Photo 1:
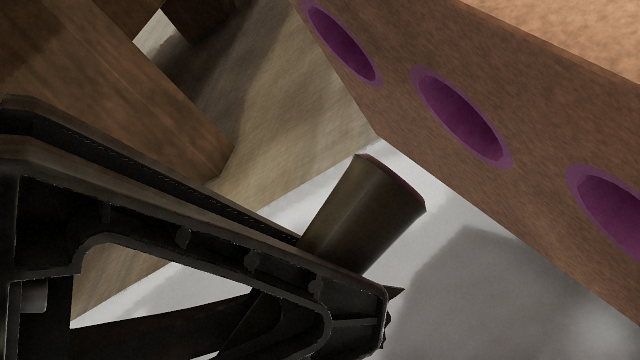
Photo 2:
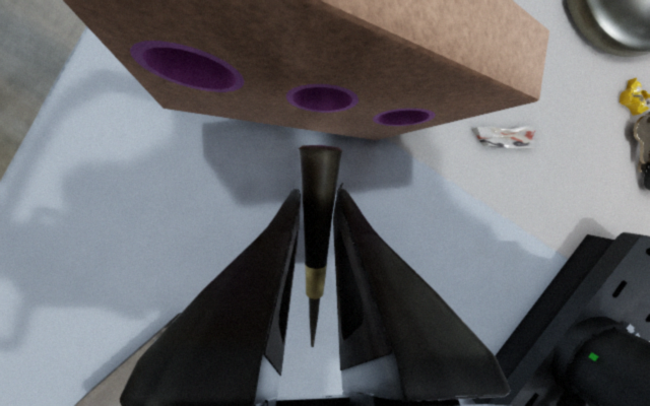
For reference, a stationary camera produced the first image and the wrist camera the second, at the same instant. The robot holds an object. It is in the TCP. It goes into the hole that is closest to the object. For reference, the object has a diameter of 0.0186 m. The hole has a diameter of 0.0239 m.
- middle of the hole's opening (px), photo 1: (459, 118)
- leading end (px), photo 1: (396, 174)
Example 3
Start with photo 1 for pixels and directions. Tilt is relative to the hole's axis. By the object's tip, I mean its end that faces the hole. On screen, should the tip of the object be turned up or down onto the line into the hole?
down
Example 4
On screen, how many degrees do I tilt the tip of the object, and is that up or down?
7°, down
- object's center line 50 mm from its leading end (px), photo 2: (316, 254)
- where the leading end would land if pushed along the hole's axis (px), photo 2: (322, 100)
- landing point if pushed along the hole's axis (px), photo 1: (458, 116)
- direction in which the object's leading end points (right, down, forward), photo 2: [0.05, -0.97, -0.25]
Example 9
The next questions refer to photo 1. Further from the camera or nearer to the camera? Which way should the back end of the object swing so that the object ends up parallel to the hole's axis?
nearer
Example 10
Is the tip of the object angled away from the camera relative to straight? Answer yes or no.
no
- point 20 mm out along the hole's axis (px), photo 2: (320, 151)
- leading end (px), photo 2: (321, 144)
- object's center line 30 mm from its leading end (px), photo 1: (303, 290)
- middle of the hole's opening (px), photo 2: (322, 100)
